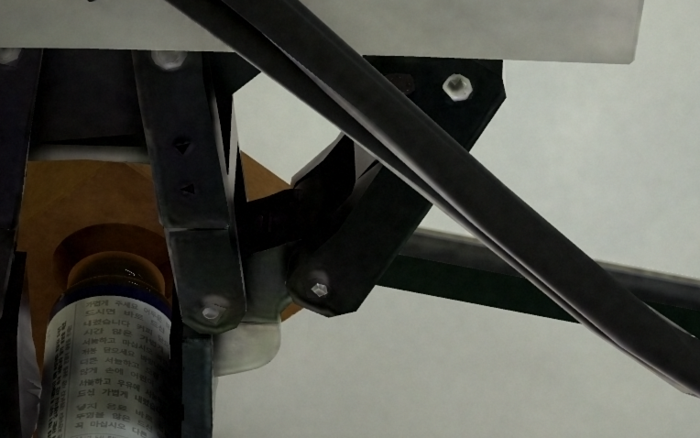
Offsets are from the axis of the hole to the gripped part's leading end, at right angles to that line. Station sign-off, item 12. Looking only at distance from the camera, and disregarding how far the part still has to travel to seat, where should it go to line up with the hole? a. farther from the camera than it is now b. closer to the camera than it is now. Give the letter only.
a
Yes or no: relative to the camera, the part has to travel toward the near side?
No
